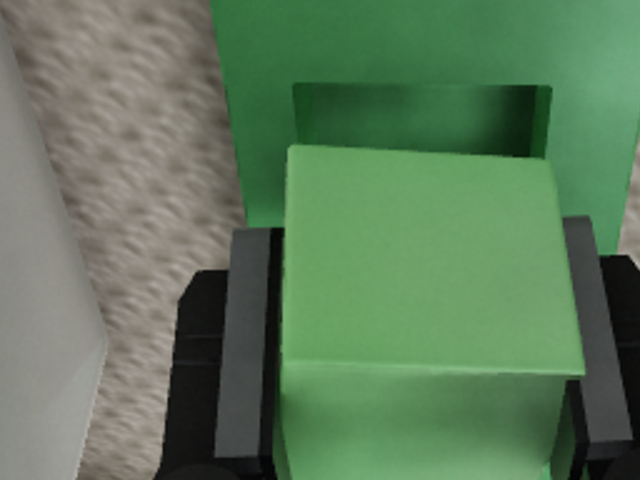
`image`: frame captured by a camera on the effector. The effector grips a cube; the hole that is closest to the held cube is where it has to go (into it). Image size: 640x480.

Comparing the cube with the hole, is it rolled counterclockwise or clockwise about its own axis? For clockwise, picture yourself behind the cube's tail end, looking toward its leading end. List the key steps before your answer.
Across its leading end, its midline runs from (283, 231) to (526, 243)
Matched to the hole, that would run from (284, 241) to (528, 233)
So it's rolled about 7° clockwise
So: Clockwise
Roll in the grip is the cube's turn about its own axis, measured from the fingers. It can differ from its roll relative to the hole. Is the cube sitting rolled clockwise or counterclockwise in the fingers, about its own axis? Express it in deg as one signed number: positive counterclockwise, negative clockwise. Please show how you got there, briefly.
Across its leading end, its midline runs from (283, 231) to (526, 243)
Square in the fingers, that would run from (284, 242) to (529, 232)
So it's rolled about 7° clockwise
So: -7
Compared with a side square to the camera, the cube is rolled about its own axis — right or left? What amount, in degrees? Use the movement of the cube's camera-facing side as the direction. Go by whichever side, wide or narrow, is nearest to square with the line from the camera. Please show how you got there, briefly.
Across its leading end, its midline runs from (283, 231) to (526, 243)
Square to the camera, that would run from (284, 243) to (529, 230)
So it's rolled about 9° right
So: Right, 9°
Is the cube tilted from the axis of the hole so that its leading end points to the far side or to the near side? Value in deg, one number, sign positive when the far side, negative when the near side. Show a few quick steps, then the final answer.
If it were straight, the cube would be seen about 45° from end-on
It's seen about 49° from end-on
Its tail end leans 49 - 45 = 4° to the far side, so its leading end points to the near side
So: -4
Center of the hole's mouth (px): (422, 181)
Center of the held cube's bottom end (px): (407, 237)
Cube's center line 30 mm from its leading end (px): (416, 409)
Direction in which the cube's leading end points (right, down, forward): [-0.05, -0.81, 0.58]
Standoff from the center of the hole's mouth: 14.7 mm
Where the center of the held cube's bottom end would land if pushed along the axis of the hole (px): (409, 169)
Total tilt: 5°
